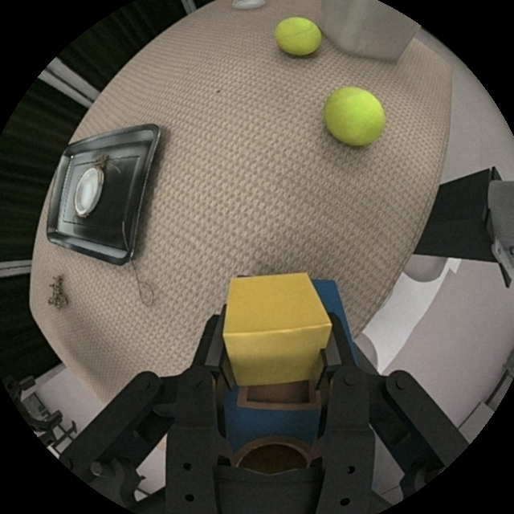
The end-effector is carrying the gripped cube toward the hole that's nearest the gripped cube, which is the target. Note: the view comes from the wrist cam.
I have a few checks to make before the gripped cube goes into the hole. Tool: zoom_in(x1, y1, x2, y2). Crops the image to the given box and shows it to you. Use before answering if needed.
zoom_in(190, 250, 380, 440)
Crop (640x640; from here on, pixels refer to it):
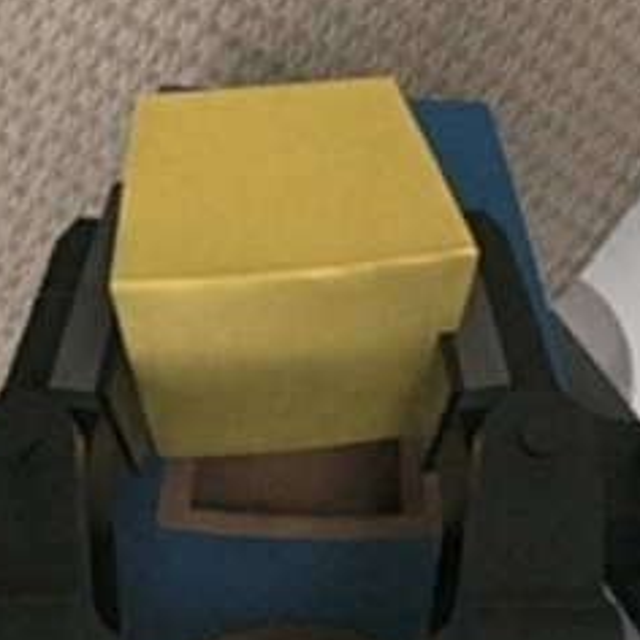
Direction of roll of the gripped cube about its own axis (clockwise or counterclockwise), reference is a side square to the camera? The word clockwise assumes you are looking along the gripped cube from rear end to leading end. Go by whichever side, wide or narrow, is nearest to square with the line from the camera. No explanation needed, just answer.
counterclockwise
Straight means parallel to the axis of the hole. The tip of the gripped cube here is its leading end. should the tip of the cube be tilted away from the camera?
yes
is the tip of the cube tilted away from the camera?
no
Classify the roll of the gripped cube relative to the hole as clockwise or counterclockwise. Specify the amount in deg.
counterclockwise, 8°
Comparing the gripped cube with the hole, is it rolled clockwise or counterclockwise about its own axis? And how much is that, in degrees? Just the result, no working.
counterclockwise, 8°
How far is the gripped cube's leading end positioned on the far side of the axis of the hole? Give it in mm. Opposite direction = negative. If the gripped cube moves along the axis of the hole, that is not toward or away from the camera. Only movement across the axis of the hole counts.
3.3
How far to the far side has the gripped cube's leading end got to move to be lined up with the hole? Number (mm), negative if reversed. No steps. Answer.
-3.3
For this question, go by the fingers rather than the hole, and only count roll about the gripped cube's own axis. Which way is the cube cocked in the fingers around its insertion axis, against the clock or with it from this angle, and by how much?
Against the clock, 6°
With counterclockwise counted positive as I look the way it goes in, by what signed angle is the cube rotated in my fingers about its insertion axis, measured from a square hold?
6°
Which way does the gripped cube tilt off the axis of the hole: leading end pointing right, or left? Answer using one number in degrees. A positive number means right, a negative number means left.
5
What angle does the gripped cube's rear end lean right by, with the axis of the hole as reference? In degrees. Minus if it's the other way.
-5
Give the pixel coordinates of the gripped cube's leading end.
(281, 349)
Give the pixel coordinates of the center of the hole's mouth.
(309, 413)
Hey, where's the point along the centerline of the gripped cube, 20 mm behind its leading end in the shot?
(281, 259)
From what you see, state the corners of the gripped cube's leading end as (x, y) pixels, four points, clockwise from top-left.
(164, 272), (375, 254), (427, 433), (157, 459)
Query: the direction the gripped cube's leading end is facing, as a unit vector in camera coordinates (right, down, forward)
[0.06, 0.90, 0.43]
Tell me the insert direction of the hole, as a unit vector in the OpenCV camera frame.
[0.00, 0.84, 0.55]
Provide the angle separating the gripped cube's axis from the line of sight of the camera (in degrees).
36°
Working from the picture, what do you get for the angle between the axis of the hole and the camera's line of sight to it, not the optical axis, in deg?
24°
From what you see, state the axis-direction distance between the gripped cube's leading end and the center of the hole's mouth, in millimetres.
15.0 mm
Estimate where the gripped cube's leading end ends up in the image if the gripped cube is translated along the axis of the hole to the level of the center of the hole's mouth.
(275, 389)
